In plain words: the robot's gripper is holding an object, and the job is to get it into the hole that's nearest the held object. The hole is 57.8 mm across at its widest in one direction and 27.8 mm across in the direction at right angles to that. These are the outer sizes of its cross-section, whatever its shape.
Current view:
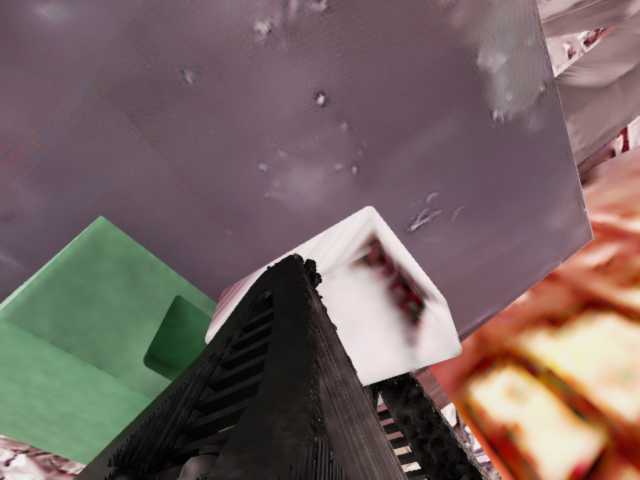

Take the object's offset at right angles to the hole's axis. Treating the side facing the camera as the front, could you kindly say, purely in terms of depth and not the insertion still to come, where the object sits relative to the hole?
Behind it
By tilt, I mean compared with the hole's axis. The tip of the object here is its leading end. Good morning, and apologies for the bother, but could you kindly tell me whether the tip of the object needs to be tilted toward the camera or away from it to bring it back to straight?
Toward
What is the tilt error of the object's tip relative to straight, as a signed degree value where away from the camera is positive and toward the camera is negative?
+3°
